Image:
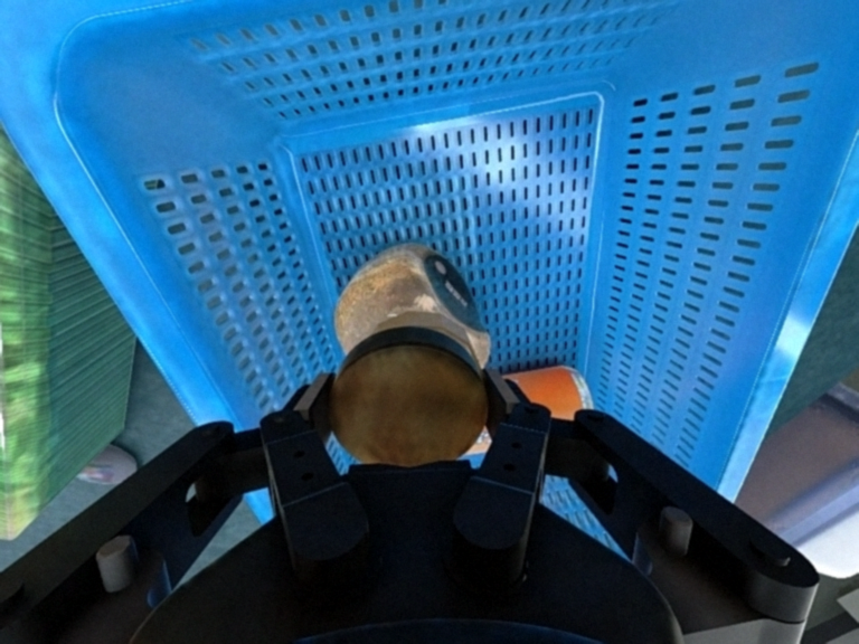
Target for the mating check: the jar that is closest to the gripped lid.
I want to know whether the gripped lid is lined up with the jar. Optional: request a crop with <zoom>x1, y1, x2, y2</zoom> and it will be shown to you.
<zoom>290, 240, 550, 500</zoom>
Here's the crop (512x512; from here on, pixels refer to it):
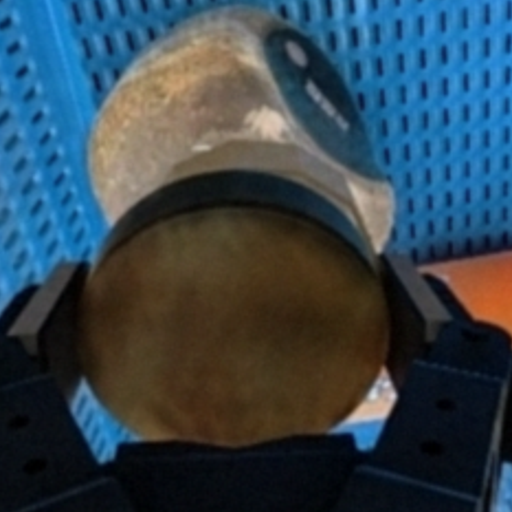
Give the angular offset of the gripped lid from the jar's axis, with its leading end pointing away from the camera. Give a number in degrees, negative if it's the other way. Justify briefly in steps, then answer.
If it were straight, the gripped lid would be seen about 39° from end-on
It's seen about 35° from end-on
Its back end leans 39 - 35 = 4° toward the camera, so its leading end points away from the camera
Final answer: 4
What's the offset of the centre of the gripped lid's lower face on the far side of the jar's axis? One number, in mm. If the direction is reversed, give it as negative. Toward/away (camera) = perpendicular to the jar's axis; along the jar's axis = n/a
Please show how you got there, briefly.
Leading end at (234, 297), jar at (255, 273)
Gap along the axis ≈ 7.6 mm
Pushed straight on, it lands at (234, 277)
Its miss has a component of 2.4 px away from the camera
Scale that way ≈ 3.34 px/mm
Offset = 2.4 / 3.34 = 0.7 mm
Final answer: 0.7
